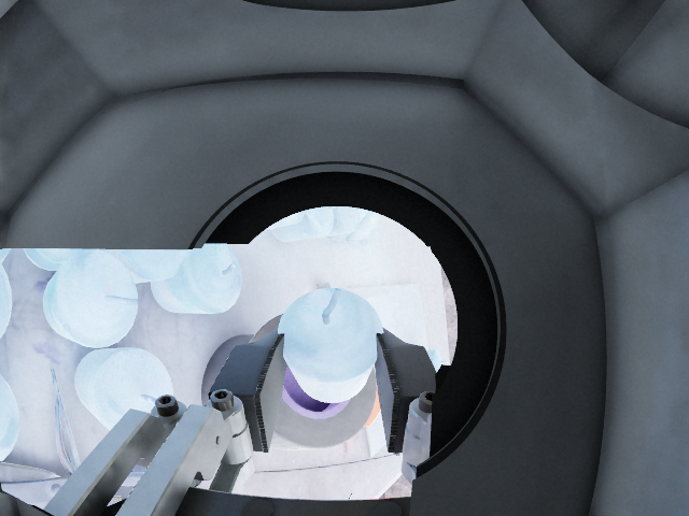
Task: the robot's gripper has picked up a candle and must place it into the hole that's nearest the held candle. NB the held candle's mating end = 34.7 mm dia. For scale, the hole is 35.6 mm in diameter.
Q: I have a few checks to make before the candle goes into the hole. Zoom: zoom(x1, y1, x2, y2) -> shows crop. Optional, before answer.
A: zoom(220, 200, 490, 470)
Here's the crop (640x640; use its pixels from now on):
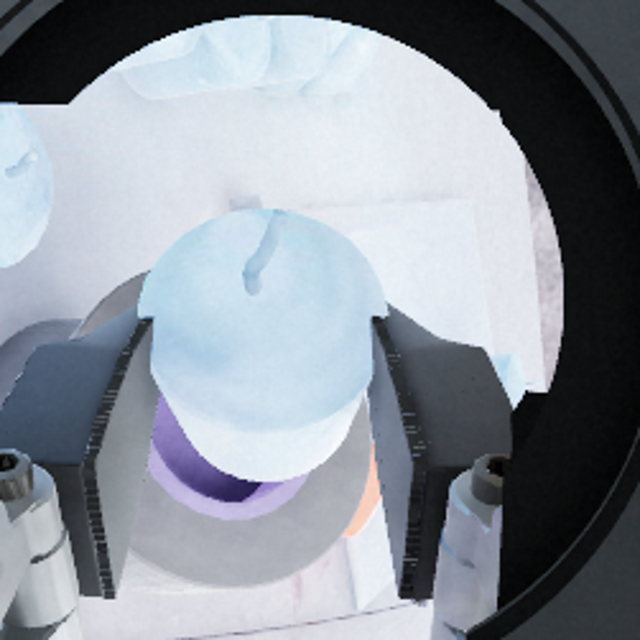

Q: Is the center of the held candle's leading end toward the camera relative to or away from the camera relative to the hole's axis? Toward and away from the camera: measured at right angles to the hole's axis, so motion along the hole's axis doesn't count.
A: Away

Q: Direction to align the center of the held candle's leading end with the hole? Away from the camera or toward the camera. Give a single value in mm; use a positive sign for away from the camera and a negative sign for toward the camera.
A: -2

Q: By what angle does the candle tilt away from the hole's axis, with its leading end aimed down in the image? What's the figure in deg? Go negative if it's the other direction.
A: +17.8

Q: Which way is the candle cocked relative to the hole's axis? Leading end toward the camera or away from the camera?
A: Away

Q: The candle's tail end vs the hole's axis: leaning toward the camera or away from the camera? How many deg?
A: 22.3 deg toward

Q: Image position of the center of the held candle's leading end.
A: (266, 402)

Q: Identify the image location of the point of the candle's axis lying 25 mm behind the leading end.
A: (264, 351)

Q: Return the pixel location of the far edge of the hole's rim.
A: (292, 384)

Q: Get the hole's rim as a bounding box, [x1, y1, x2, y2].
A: [147, 337, 304, 502]

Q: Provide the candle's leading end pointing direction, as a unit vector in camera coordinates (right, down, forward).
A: [-0.02, 0.62, 0.78]

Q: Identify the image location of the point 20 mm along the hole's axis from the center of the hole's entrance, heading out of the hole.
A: (274, 394)

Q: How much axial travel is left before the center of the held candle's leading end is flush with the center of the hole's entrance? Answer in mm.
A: 14 mm

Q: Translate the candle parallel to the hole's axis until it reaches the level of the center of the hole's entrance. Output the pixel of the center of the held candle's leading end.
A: (236, 417)
